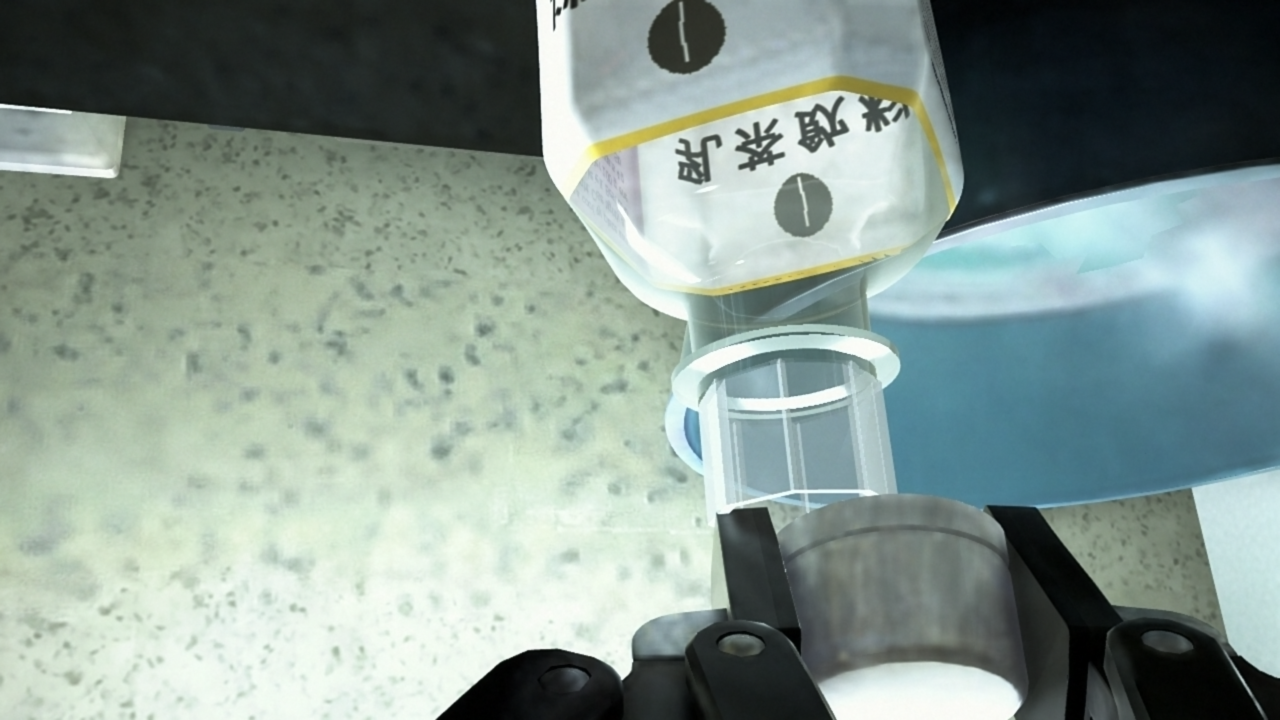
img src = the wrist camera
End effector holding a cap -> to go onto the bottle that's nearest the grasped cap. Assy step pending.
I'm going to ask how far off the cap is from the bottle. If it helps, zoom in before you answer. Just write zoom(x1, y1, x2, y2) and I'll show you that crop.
zoom(670, 180, 1210, 720)
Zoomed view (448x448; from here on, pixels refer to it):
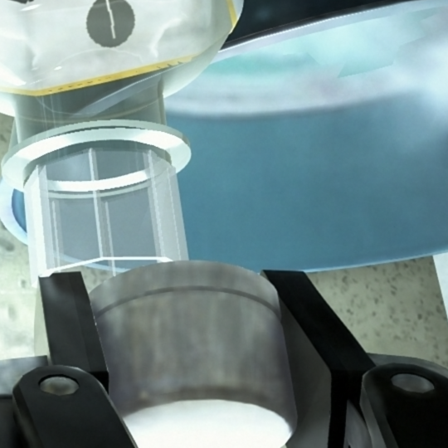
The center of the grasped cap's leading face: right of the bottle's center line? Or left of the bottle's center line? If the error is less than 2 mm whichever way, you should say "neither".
Right
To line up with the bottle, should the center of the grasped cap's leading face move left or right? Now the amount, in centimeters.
Left, 1.04 cm
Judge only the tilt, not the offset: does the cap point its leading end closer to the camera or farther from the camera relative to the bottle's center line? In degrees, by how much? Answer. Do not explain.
Farther, 13°
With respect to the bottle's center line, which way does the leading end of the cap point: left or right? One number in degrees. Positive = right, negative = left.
1
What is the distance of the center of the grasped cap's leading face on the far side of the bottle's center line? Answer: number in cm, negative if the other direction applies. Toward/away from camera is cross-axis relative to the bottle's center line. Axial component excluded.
-0.25
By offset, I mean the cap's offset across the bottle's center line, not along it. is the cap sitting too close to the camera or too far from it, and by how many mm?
too close to the camera, 2.5 mm
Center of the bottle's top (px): (109, 278)
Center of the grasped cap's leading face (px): (177, 305)
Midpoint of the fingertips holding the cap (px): (166, 324)
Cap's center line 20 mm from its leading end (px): (192, 426)
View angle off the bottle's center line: 76°
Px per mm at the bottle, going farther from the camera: 1.5
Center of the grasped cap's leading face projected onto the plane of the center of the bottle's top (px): (171, 267)
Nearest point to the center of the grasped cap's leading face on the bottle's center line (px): (114, 315)
